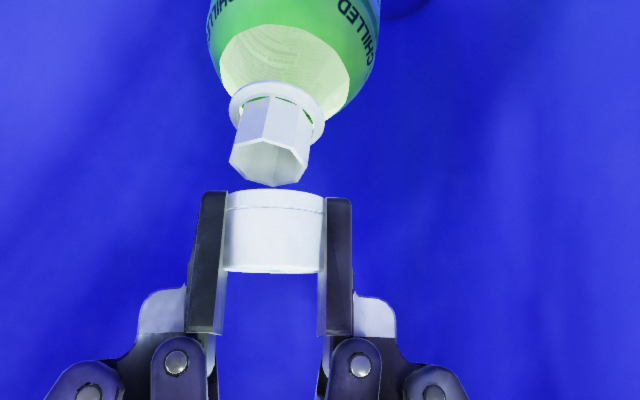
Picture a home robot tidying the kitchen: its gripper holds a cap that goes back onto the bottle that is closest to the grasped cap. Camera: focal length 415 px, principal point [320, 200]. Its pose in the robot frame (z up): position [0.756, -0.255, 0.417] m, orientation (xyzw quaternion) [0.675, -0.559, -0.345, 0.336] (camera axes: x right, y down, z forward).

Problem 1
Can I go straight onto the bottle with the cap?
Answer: No. Swing the cap's back end 8 deg left and 19 deg closer to the camera, pivoting on its leading end. Move the cap 4.7 mm left. Then slide it straight on.
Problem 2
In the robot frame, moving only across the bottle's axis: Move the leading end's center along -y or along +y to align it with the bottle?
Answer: +y
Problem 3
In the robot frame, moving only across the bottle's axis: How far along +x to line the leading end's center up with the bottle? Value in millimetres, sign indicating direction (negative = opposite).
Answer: -0.1
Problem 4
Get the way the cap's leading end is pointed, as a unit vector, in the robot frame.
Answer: [0.33, 0.12, -0.94]
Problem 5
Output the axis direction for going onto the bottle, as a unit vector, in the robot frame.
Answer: [0.00, 0.00, -1.00]
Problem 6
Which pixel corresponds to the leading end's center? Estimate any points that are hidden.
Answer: [277, 200]
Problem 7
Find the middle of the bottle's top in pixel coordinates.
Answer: [267, 164]
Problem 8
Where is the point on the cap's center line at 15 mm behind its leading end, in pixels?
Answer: [275, 251]
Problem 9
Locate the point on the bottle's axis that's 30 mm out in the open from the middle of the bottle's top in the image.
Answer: [250, 251]
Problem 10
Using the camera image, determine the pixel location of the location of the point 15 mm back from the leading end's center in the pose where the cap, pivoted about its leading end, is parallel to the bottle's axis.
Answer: [269, 245]
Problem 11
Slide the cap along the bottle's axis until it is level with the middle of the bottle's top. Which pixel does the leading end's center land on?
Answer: [282, 166]
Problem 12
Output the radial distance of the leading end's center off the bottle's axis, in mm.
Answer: 4.7
